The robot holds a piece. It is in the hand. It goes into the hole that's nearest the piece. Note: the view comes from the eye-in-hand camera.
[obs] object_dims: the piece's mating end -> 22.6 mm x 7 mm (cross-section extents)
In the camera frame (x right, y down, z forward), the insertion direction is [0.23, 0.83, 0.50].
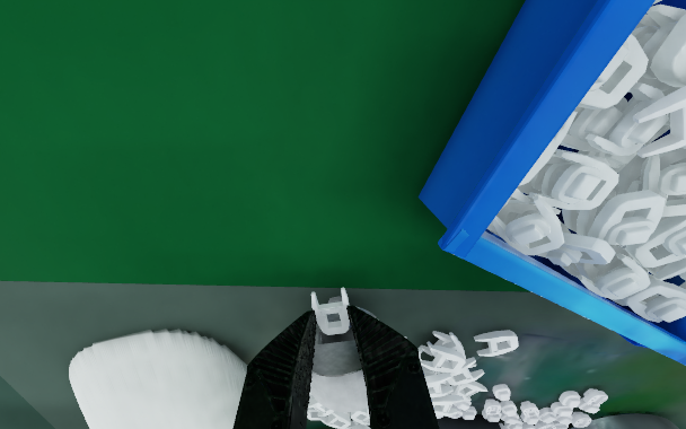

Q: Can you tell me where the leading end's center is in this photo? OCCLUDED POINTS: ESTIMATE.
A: (336, 331)

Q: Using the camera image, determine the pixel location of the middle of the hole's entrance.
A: (337, 335)

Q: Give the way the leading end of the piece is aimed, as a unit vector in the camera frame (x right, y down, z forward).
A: [0.21, 0.91, 0.36]

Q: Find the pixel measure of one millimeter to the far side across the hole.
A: 1.1

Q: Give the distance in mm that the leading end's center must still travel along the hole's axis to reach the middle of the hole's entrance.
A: 2 mm

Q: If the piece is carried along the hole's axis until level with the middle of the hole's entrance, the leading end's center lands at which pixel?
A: (337, 333)

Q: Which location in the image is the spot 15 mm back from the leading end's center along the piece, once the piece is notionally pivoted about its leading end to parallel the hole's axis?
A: (331, 314)

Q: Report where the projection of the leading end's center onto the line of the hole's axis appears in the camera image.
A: (336, 333)

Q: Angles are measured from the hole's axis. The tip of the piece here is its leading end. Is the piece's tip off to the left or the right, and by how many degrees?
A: The left, 2.4°

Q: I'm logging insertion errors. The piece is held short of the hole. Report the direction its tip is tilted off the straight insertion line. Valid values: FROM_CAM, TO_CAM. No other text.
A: TO_CAM

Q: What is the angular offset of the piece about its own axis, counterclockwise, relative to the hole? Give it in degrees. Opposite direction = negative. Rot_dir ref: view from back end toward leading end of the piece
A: 0.5

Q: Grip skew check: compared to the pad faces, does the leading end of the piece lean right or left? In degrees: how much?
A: 0.6 deg right
